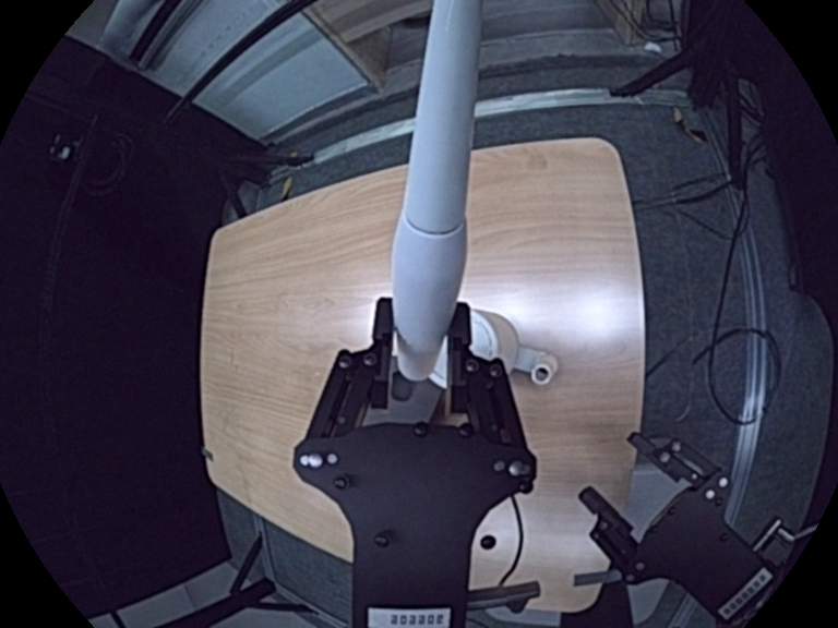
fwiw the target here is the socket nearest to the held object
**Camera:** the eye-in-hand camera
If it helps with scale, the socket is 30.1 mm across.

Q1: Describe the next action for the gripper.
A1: Tilt the held object's back end 10.9° right, pivoting on its leading end. Move the held object 6.3 mm right. Then slide it straight in.
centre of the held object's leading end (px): x=417, y=363
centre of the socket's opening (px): x=401, y=385
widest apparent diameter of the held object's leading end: 37 px
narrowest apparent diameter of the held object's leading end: 35 px
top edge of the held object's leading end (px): x=417, y=345
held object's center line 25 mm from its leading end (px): x=418, y=352
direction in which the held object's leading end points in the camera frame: [-0.03, 0.40, 0.92]

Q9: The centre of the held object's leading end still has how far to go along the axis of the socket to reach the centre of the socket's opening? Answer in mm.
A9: Unclear from nearly end-on: probably 88 to 119 mm. A side view would help.
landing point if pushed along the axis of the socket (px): x=394, y=385
